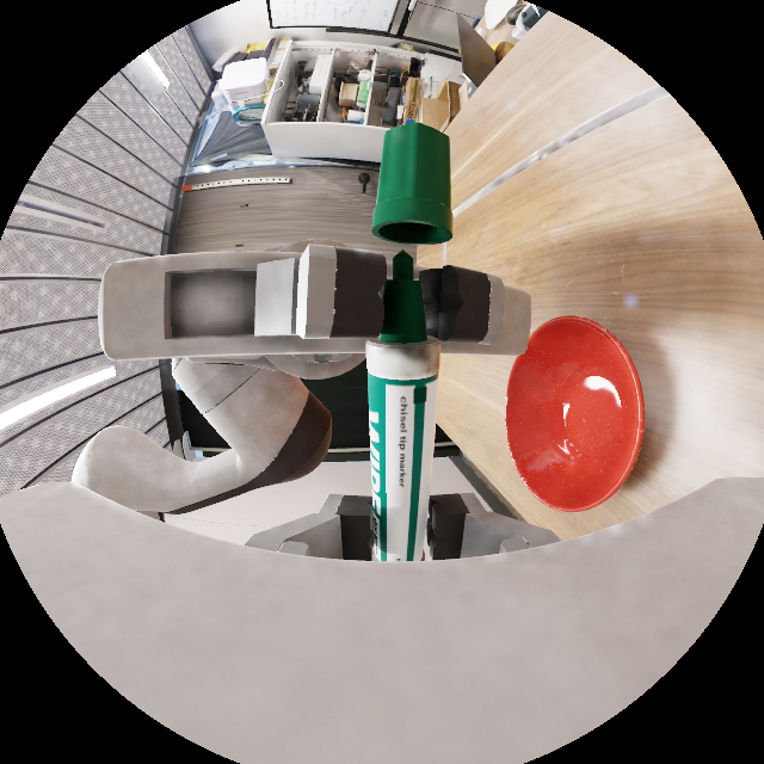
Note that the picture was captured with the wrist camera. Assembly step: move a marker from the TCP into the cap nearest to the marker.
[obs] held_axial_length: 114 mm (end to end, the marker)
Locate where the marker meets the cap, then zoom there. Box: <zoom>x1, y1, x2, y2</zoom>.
<zoom>310, 180, 540, 410</zoom>
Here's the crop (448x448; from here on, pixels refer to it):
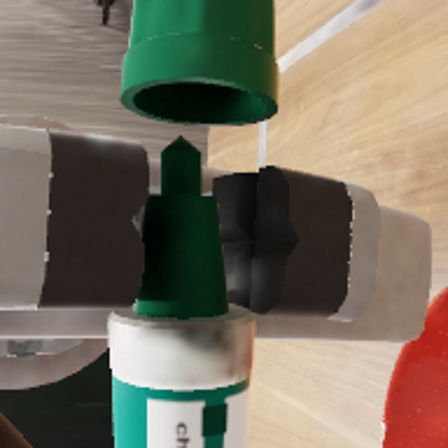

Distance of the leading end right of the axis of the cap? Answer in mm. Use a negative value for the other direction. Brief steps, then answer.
Leading end at (180,135), cap at (199,105)
Gap along the axis ≈ 3.8 mm
Pushed straight in, it lands at (182,103)
Its miss has a component of 16.8 px left
Scale that way ≈ 8.98 px/mm
Offset = 16.8 / 8.98 = 1.9 mm
Answer: -1.9

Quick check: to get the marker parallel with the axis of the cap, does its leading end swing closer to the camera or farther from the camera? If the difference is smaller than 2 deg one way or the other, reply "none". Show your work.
If it were straight, the marker would be seen about 75° from end-on
It's seen about 81° from end-on
Its rear end leans 81 - 75 = 6° farther from the camera, so its leading end points closer to the camera
Answer: Farther
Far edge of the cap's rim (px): (197,123)
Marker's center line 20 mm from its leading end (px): (181,309)
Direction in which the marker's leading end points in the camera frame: [-0.02, -0.95, -0.32]
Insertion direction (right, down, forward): [0.06, -0.98, -0.21]
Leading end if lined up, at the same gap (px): (197,136)
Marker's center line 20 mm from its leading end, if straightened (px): (169,311)
